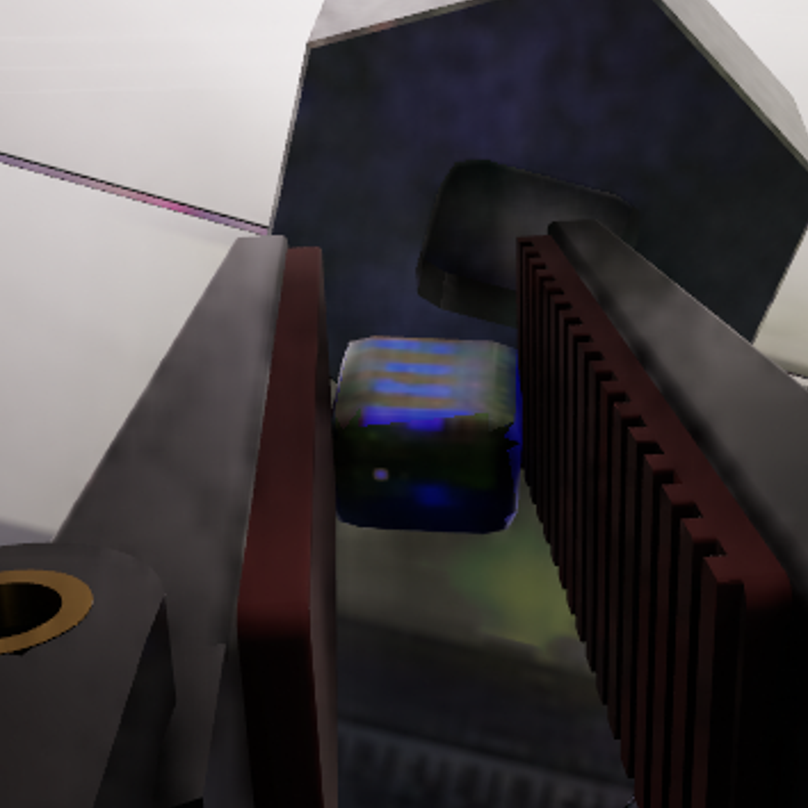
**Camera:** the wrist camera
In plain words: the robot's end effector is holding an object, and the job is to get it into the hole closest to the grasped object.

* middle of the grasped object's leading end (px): (432, 392)
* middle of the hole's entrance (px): (525, 253)
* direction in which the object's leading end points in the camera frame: [0.08, -0.61, 0.79]
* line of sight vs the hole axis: 27°
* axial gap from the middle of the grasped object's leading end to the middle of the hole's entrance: 18.0 mm
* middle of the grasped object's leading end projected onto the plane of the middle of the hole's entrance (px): (443, 300)
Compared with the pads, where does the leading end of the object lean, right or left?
right
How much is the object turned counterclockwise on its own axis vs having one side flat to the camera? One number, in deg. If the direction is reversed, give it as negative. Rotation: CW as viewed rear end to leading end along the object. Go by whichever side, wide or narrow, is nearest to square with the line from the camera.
+5
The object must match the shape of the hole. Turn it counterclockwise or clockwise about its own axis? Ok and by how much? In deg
clockwise, 14°
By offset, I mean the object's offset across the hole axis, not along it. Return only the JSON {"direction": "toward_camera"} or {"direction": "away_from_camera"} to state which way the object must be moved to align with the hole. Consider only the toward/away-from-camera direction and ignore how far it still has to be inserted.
{"direction": "toward_camera"}
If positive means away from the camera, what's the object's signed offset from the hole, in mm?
+6.1 mm
